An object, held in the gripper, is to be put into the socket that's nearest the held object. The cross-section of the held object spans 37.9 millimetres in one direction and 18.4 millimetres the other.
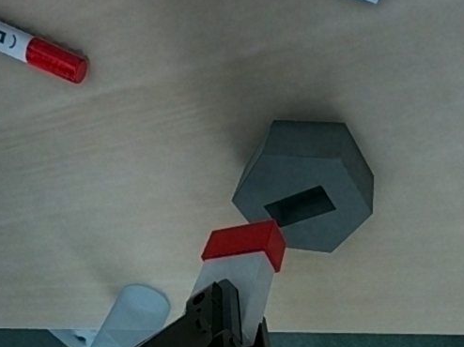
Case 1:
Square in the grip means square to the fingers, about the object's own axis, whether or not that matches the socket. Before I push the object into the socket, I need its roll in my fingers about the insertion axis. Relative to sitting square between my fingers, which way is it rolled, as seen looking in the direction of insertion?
Clockwise

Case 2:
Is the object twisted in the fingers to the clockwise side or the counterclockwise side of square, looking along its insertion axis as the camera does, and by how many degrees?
the clockwise side, 13 degrees

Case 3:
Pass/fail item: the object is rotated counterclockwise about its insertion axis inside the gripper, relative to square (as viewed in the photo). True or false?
False

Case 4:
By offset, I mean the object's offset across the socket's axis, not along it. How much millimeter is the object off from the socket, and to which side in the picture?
23.0 mm to the left

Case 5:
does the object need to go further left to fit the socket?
no

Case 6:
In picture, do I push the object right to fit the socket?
Yes

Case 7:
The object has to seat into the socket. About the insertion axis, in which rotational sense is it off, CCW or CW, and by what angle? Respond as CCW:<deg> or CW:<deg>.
CW:9
